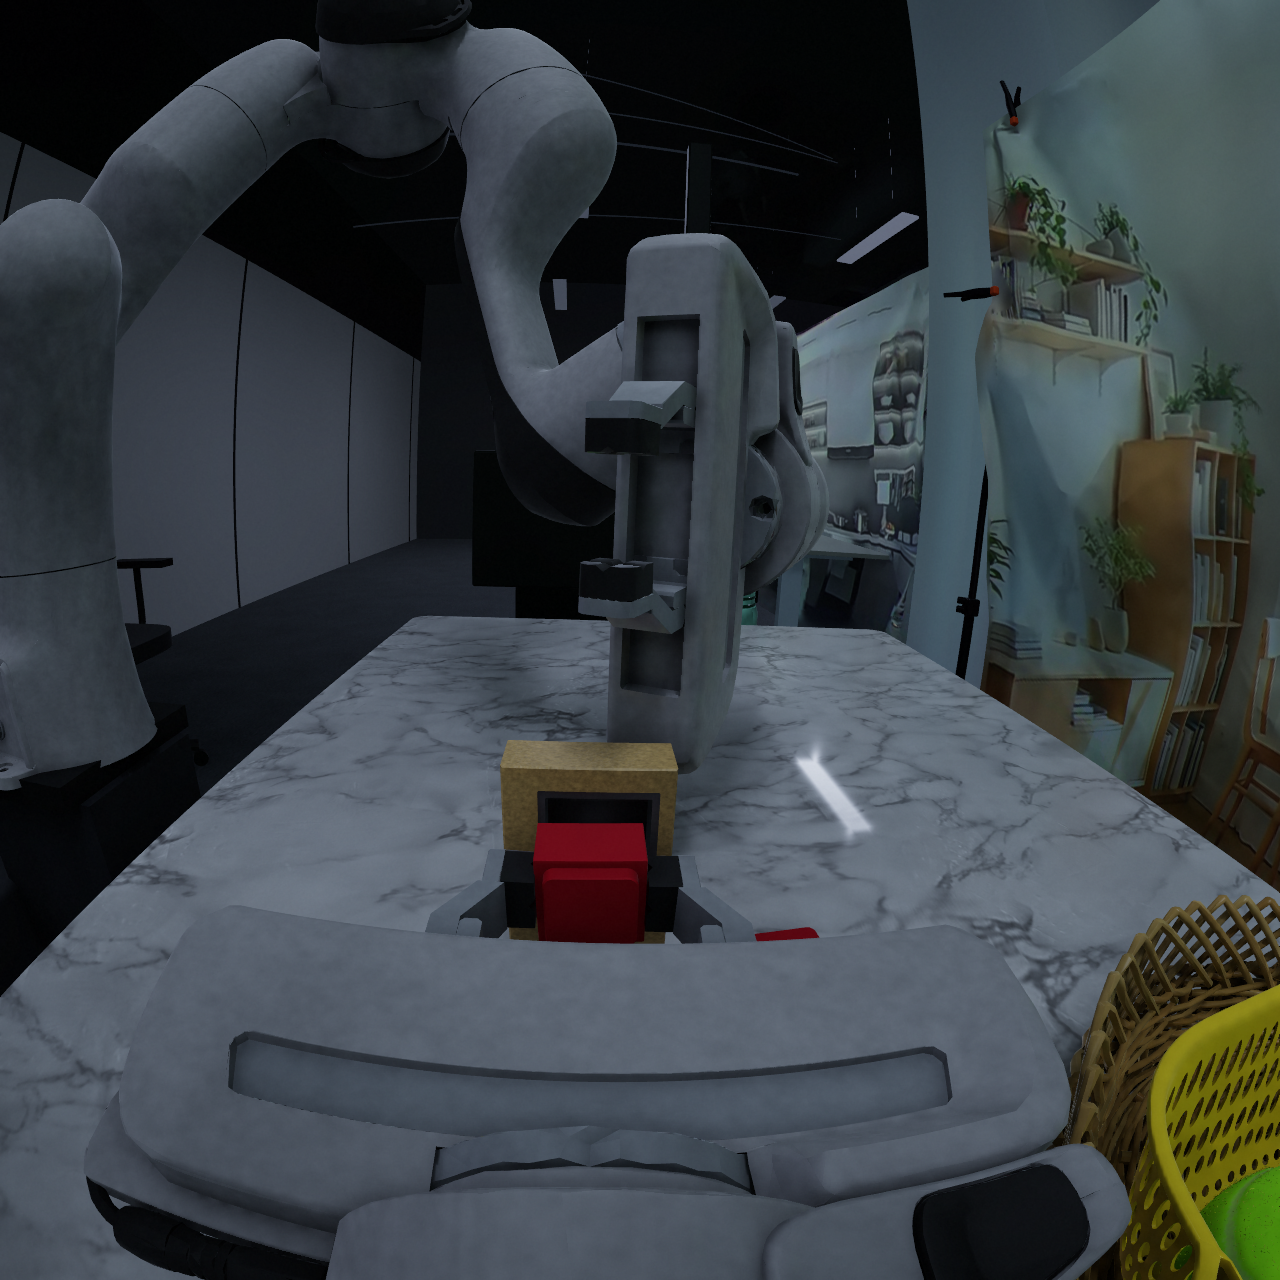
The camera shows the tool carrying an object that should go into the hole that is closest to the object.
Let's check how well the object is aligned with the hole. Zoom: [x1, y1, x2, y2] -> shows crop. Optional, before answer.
[470, 710, 710, 950]
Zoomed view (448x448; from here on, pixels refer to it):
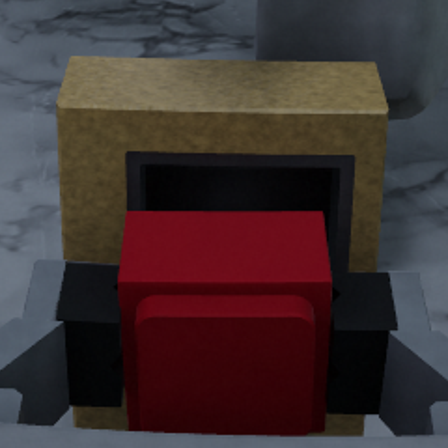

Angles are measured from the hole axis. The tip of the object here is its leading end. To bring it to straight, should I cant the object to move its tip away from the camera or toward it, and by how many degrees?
Tip away from the camera, 4°

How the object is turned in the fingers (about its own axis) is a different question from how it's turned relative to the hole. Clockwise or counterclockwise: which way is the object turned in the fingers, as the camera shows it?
counterclockwise

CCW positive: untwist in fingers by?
-2°

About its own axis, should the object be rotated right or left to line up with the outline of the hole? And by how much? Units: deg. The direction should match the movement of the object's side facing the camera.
1° right

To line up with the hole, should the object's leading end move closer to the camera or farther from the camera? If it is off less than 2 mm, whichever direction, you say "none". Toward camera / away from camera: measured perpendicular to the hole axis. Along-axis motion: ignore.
none

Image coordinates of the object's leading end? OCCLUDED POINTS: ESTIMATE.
(225, 288)

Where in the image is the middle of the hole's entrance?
(238, 251)

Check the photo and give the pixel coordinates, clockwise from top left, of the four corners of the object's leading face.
(126, 209), (323, 210), (317, 358), (134, 358)

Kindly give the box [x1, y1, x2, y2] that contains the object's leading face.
[126, 209, 323, 358]

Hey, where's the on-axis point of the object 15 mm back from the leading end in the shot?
(225, 345)

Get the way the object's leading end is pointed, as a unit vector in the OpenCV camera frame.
[-0.07, -0.31, 0.95]

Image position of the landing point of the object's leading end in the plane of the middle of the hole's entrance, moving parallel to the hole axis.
(225, 250)
